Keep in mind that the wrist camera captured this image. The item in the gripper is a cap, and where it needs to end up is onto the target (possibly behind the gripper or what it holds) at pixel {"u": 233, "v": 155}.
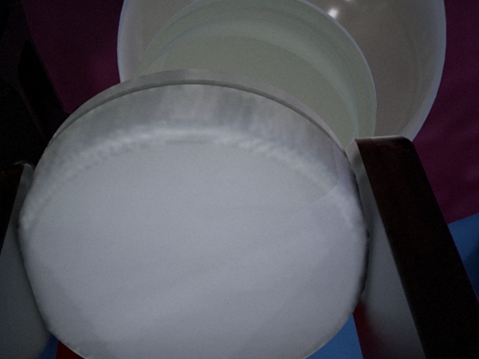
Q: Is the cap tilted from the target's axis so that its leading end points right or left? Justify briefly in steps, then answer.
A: Leading end at (195, 213)
10 mm back along its center line: (193, 268)
If it were straight, that would be at (176, 259)
The difference has a component of 20.0 px right
At about 9.01 px/mm, that's 20.0 / 9.01 = 2.2 mm
Its back end leans asin(2.2 / 10) = 13° that way, so its leading end points left
=> left

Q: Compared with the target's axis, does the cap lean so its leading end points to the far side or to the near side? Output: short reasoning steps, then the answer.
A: Leading end at (195, 213)
10 mm back along its center line: (193, 268)
If it were straight, that would be at (176, 259)
The difference has a component of 3.5 px to the far side
At about 7.18 px/mm, that's 3.5 / 7.18 = 0.5 mm
Its back end leans asin(0.5 / 10) = 3° that way, so its leading end points to the near side
=> near side

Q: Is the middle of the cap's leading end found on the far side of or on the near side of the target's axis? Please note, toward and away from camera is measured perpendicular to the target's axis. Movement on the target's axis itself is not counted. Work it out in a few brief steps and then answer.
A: Leading end at (195, 213), target at (233, 155)
Gap along the axis ≈ 16.8 mm
Pushed straight on, it lands at (221, 154)
Its miss has a component of 3.8 px to the far side
Scale that way ≈ 6.15 px/mm
Offset = 3.8 / 6.15 = 0.6 mm
=> far side
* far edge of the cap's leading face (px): (151, 318)
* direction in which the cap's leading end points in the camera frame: [0.00, -0.59, 0.81]
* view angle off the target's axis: 28 deg
